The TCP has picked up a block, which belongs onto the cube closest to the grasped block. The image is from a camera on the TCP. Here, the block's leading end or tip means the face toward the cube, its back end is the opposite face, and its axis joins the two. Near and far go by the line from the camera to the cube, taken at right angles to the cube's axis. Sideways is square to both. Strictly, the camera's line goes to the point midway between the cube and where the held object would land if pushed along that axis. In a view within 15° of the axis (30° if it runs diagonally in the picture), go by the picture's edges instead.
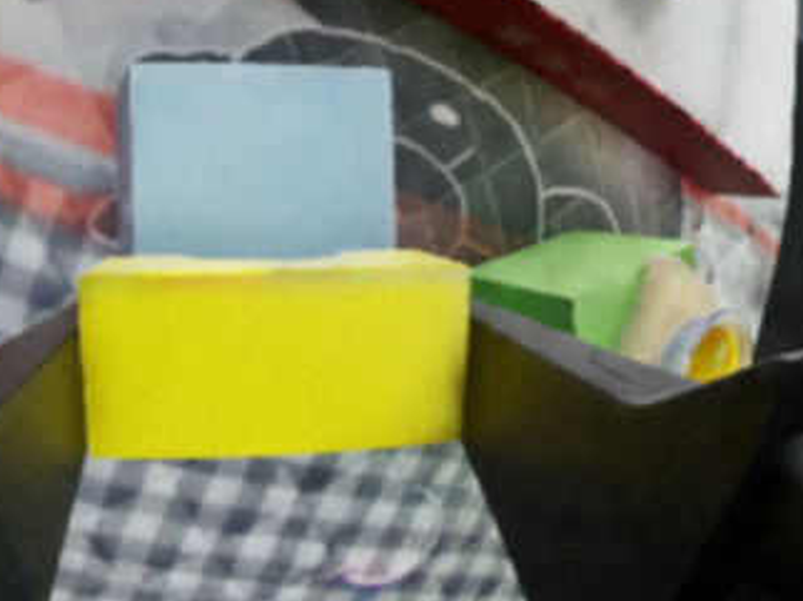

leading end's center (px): [264, 329]
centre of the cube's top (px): [273, 205]
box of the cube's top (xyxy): [127, 61, 397, 357]
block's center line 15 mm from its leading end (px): [272, 348]
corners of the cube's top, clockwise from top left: [127, 61], [392, 68], [397, 332], [138, 357]
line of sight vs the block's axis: 13°
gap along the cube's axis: 15.0 mm
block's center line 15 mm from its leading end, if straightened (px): [290, 347]
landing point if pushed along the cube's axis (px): [245, 314]
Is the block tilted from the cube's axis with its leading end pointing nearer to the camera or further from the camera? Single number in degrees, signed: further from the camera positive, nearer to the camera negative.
+11
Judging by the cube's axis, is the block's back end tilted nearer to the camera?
yes
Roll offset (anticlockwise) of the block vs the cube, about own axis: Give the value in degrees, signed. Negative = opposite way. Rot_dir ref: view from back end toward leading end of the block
-1
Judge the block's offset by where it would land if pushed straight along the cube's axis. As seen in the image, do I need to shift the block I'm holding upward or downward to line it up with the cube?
upward
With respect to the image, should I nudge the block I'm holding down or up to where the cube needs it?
up
